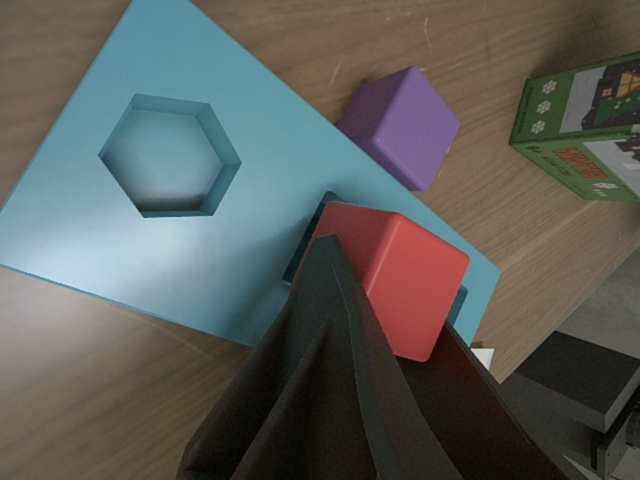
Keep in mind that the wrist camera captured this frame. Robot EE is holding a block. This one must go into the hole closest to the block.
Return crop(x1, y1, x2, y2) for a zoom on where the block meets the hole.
crop(200, 100, 450, 350)
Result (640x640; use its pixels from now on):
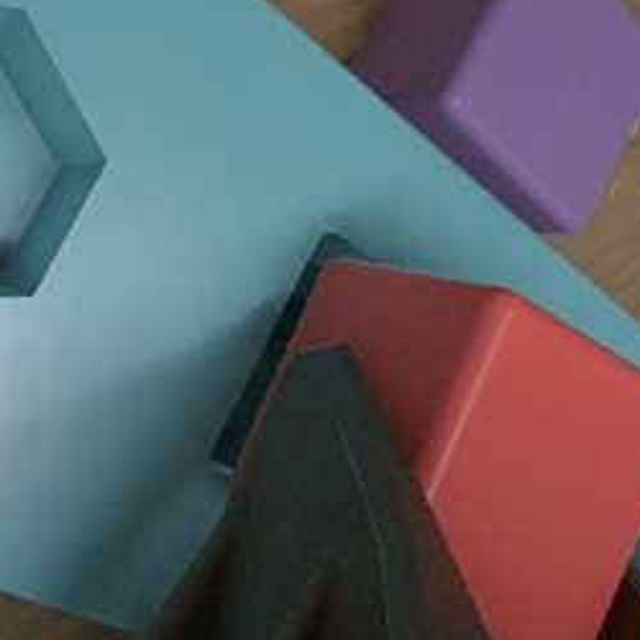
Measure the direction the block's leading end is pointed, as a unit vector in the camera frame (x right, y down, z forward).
[-0.49, -0.19, 0.85]
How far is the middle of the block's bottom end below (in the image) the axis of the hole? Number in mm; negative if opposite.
2.5
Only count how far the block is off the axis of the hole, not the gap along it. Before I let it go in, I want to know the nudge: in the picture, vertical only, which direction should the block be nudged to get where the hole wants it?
Up
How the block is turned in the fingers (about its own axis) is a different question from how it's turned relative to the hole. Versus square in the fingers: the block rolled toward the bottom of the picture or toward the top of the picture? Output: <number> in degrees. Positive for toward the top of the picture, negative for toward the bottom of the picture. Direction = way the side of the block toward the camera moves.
-2
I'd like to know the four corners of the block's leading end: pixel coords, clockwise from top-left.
[324, 252], [498, 348], [406, 558], [216, 496]
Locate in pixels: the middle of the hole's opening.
[360, 398]
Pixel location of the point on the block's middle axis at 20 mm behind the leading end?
[444, 451]
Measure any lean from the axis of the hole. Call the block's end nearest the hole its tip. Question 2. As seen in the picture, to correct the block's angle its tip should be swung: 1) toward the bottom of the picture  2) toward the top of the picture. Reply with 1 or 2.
1
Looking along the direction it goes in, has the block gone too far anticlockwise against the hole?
Yes
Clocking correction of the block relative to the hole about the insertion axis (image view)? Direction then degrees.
CW 5 deg
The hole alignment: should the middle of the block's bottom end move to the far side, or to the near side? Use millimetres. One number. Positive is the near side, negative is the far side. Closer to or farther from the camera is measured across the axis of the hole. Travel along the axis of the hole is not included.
0.0
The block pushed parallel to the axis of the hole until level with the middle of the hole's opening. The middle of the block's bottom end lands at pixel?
[355, 412]
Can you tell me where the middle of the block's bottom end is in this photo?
[368, 416]
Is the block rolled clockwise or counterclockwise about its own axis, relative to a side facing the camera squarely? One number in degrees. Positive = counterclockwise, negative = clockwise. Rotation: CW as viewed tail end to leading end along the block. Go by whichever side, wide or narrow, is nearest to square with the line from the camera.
1
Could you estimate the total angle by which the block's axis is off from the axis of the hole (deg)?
3°
